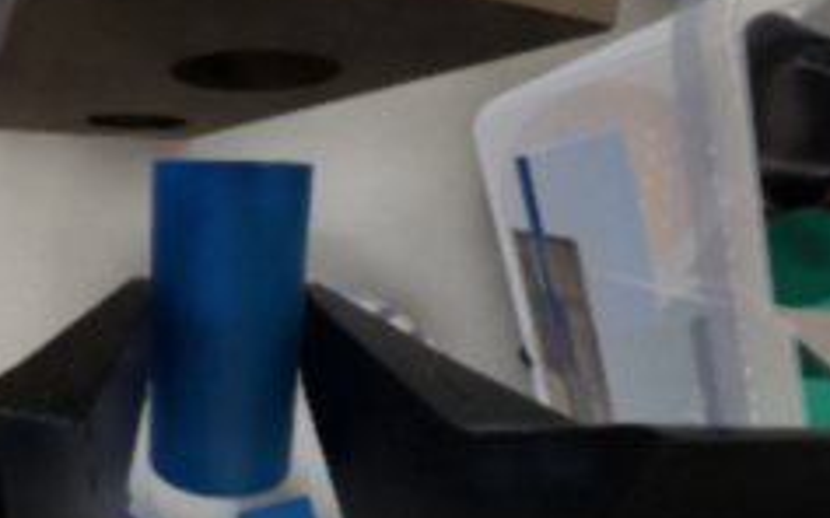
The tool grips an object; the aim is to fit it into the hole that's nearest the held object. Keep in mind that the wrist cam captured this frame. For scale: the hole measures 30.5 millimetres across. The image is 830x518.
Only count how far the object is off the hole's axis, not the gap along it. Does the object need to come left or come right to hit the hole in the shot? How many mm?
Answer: Right, 3.5 mm
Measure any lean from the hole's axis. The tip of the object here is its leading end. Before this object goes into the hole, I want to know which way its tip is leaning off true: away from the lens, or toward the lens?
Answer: Toward the lens
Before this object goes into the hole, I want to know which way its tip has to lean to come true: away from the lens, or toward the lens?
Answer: Away from the lens
